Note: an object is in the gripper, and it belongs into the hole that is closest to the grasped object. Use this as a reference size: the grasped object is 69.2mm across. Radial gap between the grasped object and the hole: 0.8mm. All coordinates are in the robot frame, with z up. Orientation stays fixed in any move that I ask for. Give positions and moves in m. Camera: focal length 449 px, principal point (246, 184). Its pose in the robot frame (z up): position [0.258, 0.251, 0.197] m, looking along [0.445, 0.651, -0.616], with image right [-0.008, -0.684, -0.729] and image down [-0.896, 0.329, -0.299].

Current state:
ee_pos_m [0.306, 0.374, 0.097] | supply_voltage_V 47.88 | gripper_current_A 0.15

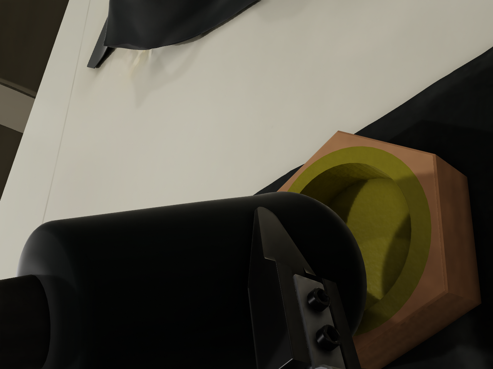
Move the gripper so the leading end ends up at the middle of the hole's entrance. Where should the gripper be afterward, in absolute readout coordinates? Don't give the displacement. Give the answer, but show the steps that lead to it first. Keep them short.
Now at [0.306, 0.374, 0.097]
Move by [0.020, -0.007, -0.021]
x: 0.306 + 0.020 = 0.326
y: 0.374 - 0.007 = 0.367
z: 0.097 - 0.021 = 0.076
So: [0.326, 0.367, 0.076]
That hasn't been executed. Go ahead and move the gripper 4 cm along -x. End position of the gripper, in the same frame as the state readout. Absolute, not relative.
[0.266, 0.374, 0.097]
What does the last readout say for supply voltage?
47.88 V
